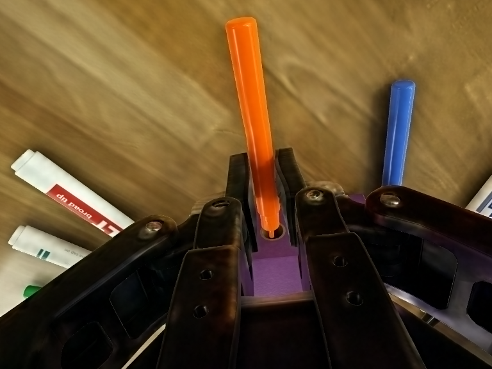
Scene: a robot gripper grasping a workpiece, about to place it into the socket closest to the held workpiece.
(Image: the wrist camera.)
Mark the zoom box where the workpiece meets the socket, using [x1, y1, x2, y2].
[220, 190, 330, 300]
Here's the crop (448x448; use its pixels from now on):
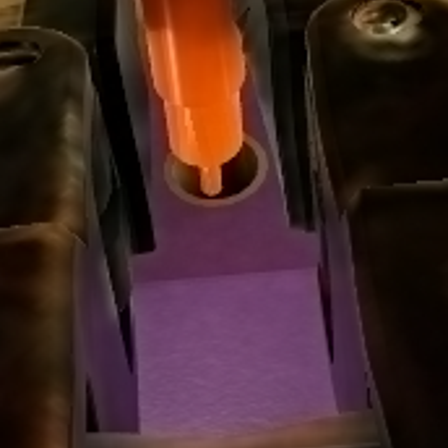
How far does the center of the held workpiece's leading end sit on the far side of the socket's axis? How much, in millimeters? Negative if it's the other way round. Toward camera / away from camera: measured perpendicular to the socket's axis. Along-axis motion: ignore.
-8.8
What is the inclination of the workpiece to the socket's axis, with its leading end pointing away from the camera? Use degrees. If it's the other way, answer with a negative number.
+1
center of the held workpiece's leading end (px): (212, 192)
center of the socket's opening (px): (215, 166)
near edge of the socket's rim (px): (220, 199)
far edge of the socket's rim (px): (210, 135)
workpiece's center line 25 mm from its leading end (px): (191, 42)
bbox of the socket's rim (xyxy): [172, 135, 259, 199]
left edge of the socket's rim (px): (172, 172)
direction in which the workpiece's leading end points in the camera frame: [0.15, 0.76, 0.63]
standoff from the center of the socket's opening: 5.1 mm
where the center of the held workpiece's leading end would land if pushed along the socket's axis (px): (216, 219)
